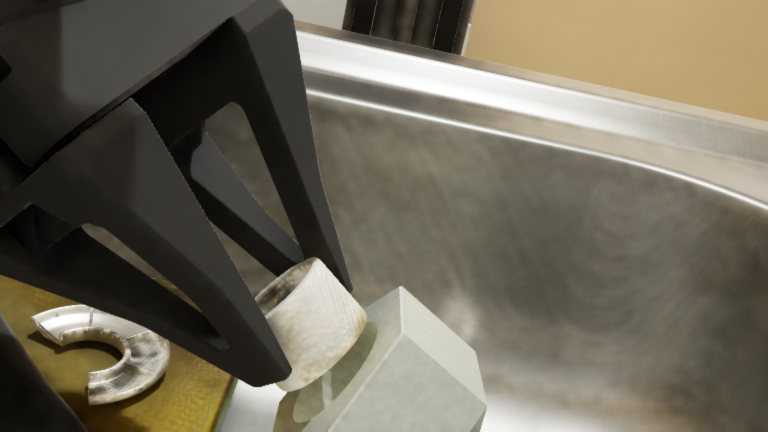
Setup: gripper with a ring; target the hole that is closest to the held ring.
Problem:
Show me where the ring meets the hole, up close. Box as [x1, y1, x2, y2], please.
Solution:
[180, 202, 410, 432]
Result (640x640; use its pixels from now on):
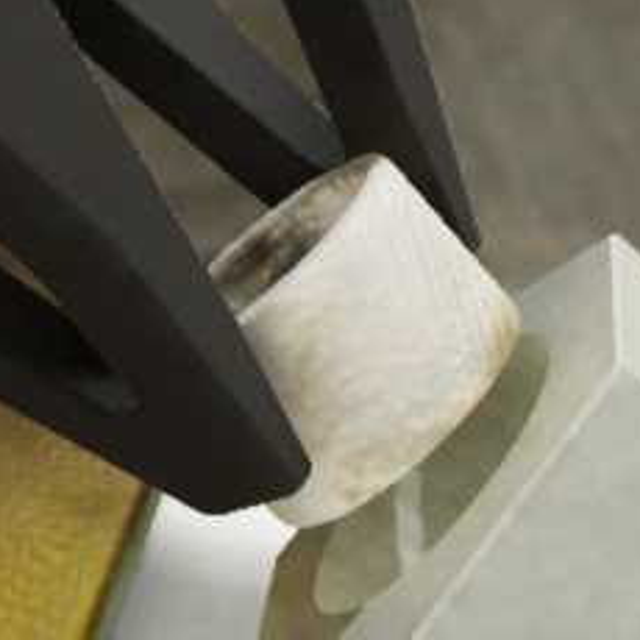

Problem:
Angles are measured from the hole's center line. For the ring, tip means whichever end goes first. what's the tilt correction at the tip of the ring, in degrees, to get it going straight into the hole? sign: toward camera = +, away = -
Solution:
+2°

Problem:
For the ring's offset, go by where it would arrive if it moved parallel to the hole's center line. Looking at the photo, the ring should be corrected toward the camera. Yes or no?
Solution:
Yes

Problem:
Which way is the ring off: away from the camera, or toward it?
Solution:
away

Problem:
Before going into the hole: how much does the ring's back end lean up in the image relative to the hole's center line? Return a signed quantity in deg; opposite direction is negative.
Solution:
8
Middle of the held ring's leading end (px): (401, 415)
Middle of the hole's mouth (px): (431, 469)
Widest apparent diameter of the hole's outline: 351 px
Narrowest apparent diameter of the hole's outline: 100 px
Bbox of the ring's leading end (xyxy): [280, 305, 522, 532]
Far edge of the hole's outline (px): (395, 438)
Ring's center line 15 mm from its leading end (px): (297, 299)
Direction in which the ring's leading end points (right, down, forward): [0.62, 0.75, 0.22]
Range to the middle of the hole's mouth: 21.8 cm
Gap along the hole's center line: 5 mm
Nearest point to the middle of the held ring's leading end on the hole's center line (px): (391, 435)
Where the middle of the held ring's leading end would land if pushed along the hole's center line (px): (440, 448)
